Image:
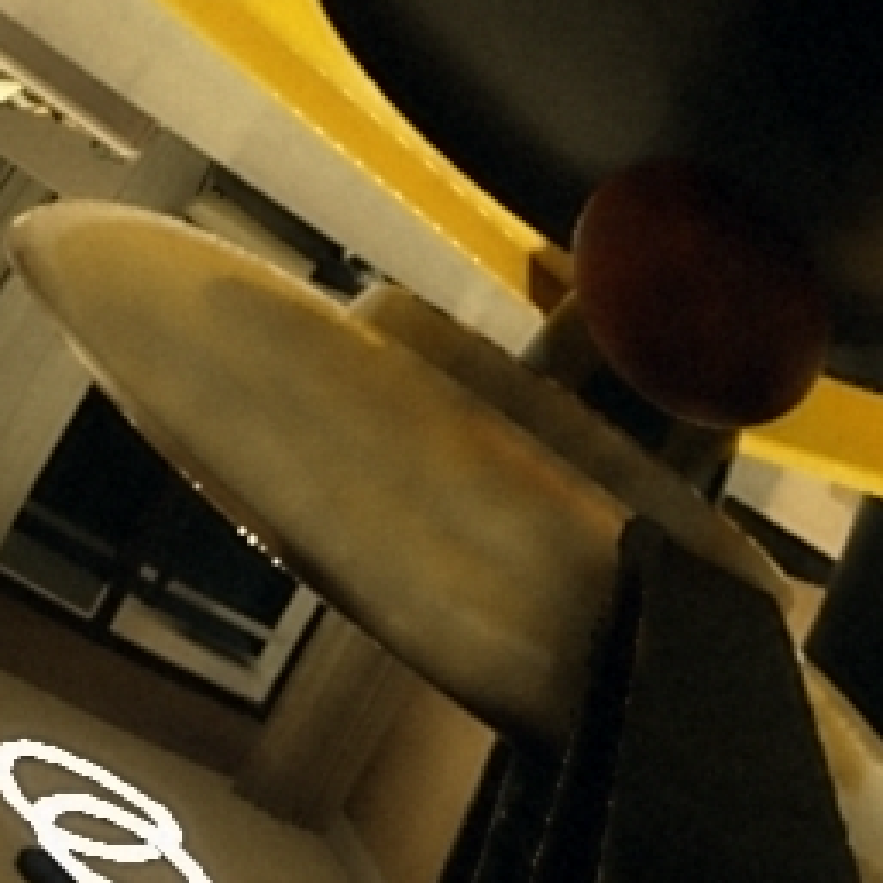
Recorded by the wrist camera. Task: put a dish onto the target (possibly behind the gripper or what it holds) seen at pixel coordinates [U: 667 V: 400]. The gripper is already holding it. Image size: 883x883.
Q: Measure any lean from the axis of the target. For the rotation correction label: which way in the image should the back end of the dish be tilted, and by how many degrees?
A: Right, 10°
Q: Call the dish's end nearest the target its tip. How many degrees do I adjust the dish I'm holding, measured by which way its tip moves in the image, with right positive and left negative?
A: -10°
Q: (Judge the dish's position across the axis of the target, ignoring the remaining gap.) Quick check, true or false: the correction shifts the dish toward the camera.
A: False
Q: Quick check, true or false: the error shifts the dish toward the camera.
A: True
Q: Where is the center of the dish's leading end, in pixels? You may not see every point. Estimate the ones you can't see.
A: (582, 450)
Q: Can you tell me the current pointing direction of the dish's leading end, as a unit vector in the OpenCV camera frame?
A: [0.61, -0.75, 0.25]
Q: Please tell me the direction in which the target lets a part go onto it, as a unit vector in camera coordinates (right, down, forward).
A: [0.47, -0.84, 0.27]
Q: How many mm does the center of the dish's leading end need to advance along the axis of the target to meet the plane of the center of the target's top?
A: 17 mm
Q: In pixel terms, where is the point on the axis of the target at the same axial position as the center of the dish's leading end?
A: (624, 483)
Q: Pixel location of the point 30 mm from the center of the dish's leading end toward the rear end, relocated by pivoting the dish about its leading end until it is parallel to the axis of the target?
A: (496, 609)
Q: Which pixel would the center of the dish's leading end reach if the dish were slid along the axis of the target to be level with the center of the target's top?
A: (629, 361)
